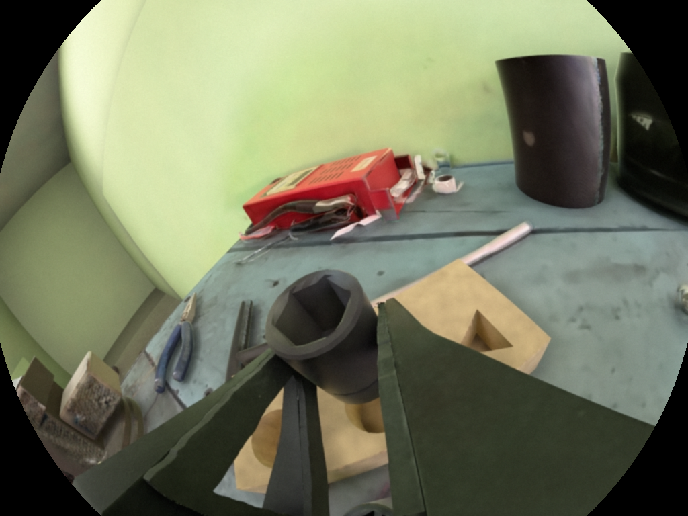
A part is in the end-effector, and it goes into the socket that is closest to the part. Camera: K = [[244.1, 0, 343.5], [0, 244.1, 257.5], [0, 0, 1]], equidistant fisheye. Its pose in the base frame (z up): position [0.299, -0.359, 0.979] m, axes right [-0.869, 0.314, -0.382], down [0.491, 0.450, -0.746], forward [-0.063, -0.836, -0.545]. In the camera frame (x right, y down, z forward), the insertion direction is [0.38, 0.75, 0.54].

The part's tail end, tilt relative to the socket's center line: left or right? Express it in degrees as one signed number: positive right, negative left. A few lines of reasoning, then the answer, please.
Leading end at [360, 368]
30 mm back along its center line: [323, 325]
If it were straight, that would be at [324, 321]
The difference has a component of 0.5 px left
At about 3.37 px/mm, that's 0.5 / 3.37 = 0.1 mm
Its tail end leans asin(0.1 / 30) = 0° that way
So: 0

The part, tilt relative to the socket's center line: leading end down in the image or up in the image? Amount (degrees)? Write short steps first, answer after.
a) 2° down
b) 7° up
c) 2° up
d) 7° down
Leading end at [360, 368]
30 mm back along its center line: [323, 325]
If it were straight, that would be at [324, 321]
The difference has a component of 3.5 px down in the image
At about 2.82 px/mm, that's 3.5 / 2.82 = 1.2 mm
Its tail end leans asin(1.2 / 30) = 2° that way, so its leading end points up in the image
So: c

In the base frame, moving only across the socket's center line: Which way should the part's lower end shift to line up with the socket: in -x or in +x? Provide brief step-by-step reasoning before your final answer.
Move right ≈ -1.5 mm, along [-0.94, 0.34, 0.00]
Move down in the image ≈ 1.8 mm, along [0.34, 0.94, 0.00]
x: -1.5 × -0.94 + 1.8 × 0.34 = 2.0 mm
So: +x

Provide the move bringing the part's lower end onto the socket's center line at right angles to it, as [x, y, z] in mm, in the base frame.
[2.0, 1.2, 0.0]

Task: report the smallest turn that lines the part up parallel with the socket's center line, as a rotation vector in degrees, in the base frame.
[2, -1, 0]

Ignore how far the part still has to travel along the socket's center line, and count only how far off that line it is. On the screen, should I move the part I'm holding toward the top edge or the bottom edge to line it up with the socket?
bottom

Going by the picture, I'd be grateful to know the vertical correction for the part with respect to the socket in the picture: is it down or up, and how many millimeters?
Down, 1.8 mm

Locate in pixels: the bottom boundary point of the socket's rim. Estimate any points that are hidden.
[381, 433]

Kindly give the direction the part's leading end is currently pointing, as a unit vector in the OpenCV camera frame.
[0.39, 0.72, 0.58]

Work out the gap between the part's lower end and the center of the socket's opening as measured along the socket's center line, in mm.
29.5 mm

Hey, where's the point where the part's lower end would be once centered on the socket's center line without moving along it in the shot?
[356, 373]

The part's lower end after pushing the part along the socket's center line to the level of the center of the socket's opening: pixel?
[381, 394]
